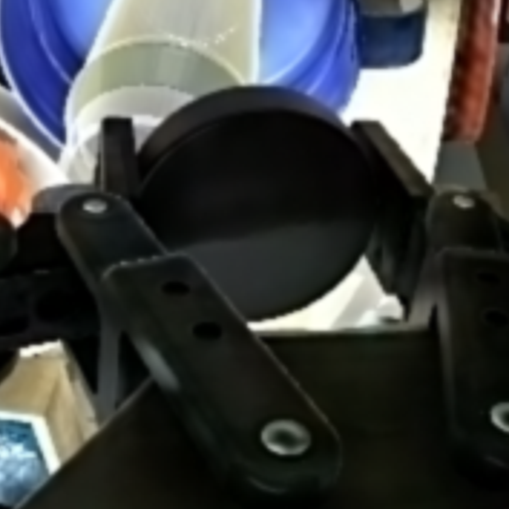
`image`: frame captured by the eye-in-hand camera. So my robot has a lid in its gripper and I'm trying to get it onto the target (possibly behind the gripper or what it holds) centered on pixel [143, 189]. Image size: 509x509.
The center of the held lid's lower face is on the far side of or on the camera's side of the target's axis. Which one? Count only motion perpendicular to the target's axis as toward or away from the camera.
Camera's side
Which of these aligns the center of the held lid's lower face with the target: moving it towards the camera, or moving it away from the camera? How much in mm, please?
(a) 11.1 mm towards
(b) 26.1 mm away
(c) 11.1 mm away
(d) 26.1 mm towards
c
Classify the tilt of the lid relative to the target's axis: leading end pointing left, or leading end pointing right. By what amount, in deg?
Left, 11.2 degrees
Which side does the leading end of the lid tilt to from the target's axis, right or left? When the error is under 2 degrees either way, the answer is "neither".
Left
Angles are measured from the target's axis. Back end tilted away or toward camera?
toward
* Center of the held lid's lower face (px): [246, 196]
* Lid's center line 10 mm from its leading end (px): [254, 223]
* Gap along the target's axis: 9.7 mm
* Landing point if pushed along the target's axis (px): [249, 167]
